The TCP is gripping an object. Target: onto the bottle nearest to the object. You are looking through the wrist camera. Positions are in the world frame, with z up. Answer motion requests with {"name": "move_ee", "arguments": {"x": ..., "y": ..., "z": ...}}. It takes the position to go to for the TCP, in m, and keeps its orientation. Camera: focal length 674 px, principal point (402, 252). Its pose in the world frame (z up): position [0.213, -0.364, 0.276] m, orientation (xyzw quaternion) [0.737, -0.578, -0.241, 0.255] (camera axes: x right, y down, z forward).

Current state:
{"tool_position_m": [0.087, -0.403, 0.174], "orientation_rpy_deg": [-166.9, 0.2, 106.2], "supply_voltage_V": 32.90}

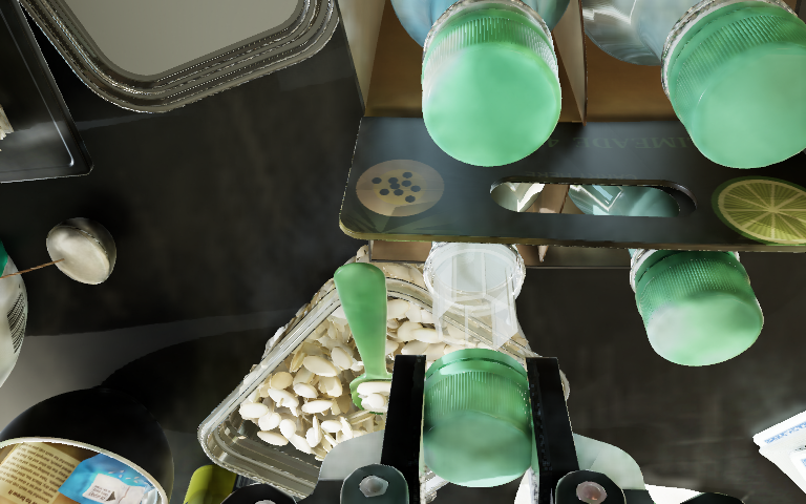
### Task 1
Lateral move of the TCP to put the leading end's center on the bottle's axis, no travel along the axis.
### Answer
{"name": "move_ee", "arguments": {"x": 0.094, "y": -0.401, "z": 0.174}}
